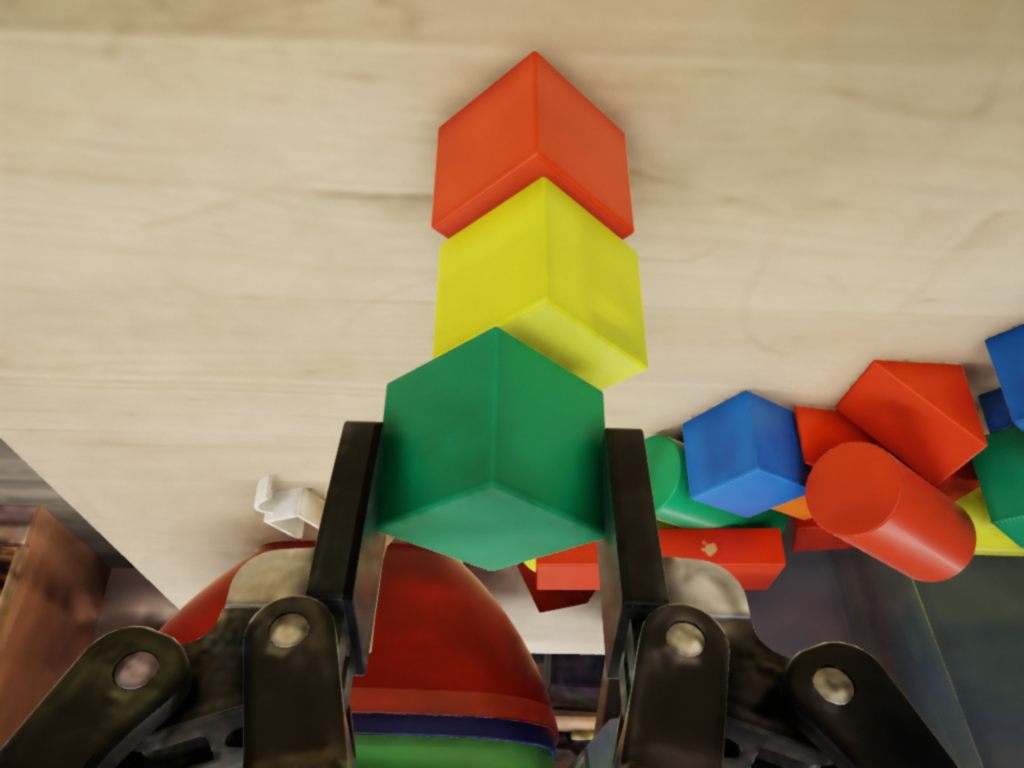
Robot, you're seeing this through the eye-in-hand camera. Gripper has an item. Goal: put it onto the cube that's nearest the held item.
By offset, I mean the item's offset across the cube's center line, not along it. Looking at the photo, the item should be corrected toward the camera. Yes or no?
Yes

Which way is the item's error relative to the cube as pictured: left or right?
Left
